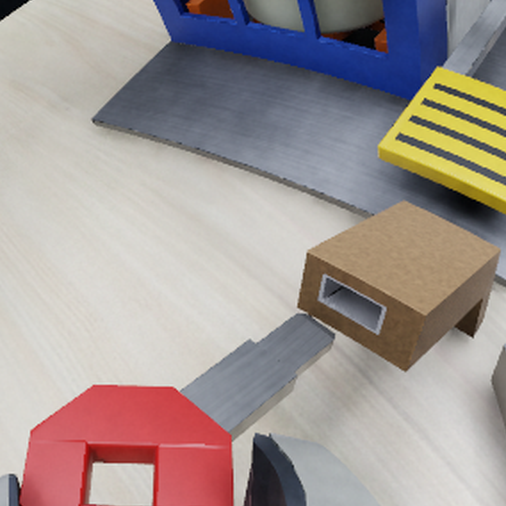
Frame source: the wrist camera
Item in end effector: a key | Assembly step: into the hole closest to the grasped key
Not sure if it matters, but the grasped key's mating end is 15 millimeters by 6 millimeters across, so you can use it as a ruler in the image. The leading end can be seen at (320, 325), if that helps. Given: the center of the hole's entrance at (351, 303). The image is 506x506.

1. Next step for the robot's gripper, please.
Tilt the key's tail end 3 deg up in the image and 7 deg towards the camera, pivoting on its leading end. Roll it 7 deg counterclockwise, as seen from its tail end. Shift the key 11 mm towards the camera. Then guide it straight in.
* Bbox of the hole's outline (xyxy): [321, 276, 382, 331]
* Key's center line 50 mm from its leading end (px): (179, 437)
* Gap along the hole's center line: 2 mm
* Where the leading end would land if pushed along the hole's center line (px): (324, 322)
